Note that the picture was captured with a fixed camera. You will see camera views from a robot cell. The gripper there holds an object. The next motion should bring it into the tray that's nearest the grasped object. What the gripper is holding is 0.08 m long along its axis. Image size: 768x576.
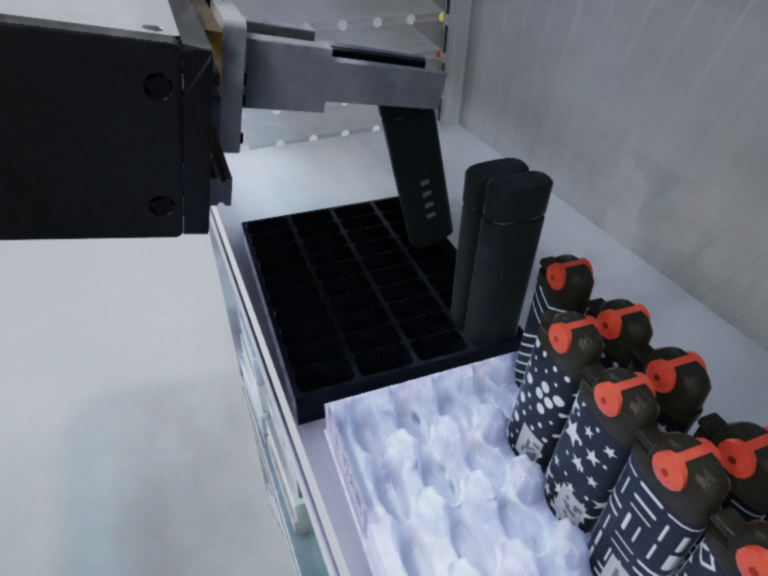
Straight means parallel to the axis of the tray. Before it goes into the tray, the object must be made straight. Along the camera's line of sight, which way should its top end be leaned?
Away from the camera
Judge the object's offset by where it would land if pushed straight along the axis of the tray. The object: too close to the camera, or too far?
Too far
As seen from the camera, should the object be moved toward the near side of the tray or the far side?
near
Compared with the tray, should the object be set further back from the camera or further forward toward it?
Further forward
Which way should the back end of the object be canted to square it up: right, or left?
It should be canted right.
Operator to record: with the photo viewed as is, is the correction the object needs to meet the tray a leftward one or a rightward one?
Leftward
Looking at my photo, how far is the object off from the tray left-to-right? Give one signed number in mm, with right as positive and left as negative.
+2.5 mm
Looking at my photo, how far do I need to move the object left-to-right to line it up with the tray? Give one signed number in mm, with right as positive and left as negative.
-2.5 mm
